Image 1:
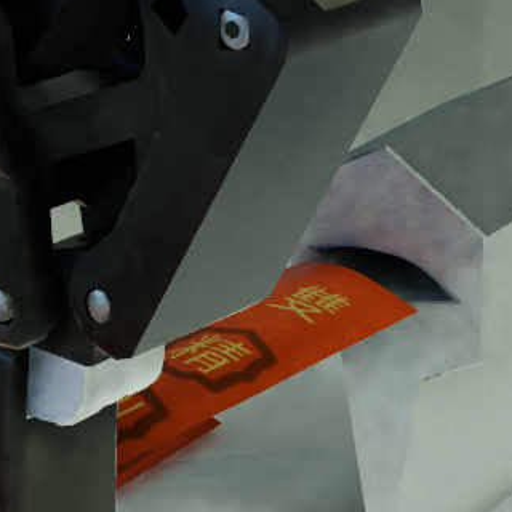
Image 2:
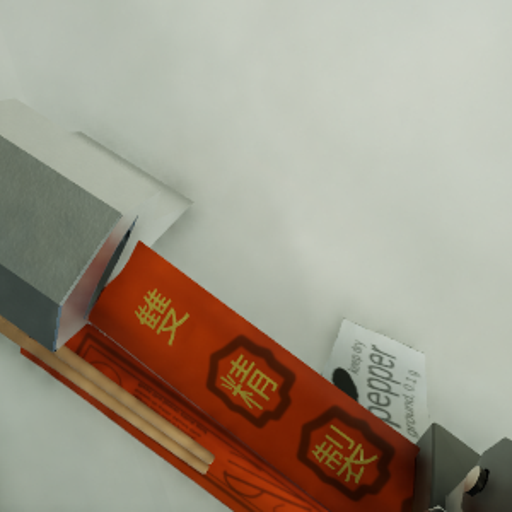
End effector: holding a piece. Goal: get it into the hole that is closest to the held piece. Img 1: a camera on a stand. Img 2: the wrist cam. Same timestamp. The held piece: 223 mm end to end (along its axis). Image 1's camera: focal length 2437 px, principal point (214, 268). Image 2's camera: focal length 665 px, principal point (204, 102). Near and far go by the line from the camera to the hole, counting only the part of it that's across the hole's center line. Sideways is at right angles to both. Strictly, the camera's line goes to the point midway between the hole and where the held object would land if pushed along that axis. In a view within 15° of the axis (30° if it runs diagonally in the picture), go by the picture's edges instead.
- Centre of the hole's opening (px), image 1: (383, 272)
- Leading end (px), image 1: (360, 284)
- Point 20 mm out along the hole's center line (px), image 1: (315, 312)
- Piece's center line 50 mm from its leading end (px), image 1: (167, 378)
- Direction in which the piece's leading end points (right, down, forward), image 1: [0.66, -0.30, 0.69]
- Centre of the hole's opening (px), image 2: (109, 268)
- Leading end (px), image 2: (110, 279)
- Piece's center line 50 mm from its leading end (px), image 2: (272, 404)
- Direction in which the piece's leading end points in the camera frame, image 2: [-0.81, -0.54, 0.23]
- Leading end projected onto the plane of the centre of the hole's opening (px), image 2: (108, 278)
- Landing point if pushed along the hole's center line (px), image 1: (362, 283)

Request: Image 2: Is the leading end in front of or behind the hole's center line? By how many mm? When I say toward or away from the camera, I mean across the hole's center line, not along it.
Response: Behind, 5.1 mm

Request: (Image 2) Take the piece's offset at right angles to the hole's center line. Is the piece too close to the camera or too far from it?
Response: Too far

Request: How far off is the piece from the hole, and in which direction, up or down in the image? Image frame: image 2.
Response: 2.1 mm down

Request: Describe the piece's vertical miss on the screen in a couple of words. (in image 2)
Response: Too far down

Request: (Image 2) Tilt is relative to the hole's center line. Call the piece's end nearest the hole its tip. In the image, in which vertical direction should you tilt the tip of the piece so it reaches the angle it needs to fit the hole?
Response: Down

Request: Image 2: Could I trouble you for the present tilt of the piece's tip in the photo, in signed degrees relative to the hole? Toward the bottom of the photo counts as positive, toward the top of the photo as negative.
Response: -3°
